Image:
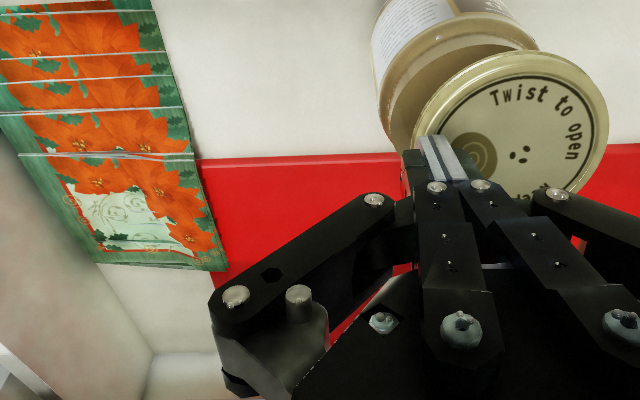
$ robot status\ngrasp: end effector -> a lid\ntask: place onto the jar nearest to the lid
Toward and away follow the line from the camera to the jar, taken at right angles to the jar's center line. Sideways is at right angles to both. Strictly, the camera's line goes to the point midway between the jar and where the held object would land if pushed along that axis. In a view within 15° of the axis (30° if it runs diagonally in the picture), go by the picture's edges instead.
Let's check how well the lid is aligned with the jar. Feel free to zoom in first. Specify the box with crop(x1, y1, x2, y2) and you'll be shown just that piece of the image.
crop(270, 0, 640, 370)
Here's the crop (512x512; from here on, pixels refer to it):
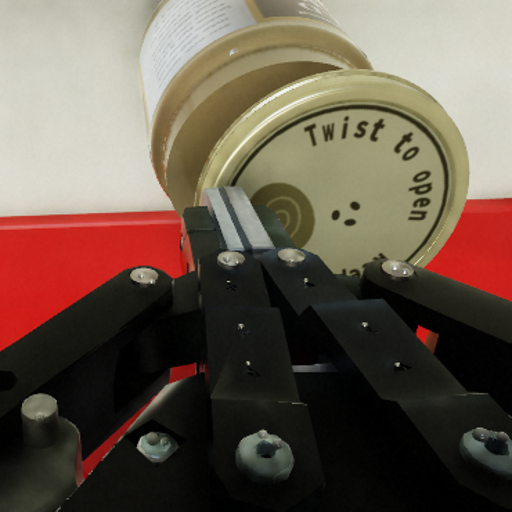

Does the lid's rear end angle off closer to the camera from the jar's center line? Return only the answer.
yes

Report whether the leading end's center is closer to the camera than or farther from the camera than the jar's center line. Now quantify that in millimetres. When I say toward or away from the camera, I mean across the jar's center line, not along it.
farther, 6.2 mm

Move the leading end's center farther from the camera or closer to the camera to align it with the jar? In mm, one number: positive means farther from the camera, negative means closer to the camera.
-6.2

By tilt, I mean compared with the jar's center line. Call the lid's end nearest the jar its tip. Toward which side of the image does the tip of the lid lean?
Left
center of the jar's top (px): [275, 166]
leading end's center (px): [322, 199]
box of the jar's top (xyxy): [166, 61, 391, 249]
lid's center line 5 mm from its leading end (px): [327, 206]
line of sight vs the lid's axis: 33°
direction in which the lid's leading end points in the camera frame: [0.02, -0.55, 0.84]
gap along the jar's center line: 15.4 mm
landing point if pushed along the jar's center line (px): [307, 169]
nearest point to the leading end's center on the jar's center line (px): [288, 196]
